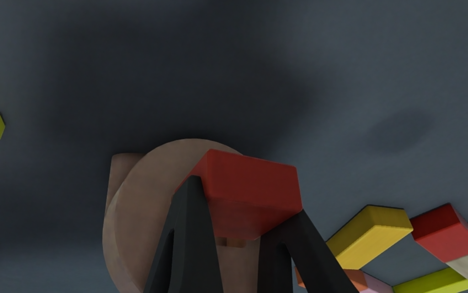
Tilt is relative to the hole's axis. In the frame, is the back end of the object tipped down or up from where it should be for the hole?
up
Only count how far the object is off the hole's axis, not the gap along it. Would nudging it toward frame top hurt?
No
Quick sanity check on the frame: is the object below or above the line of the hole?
Below
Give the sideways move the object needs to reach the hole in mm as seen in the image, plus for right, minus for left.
+6 mm
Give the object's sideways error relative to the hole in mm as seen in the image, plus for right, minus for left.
-6 mm
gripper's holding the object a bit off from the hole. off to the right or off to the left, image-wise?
to the left
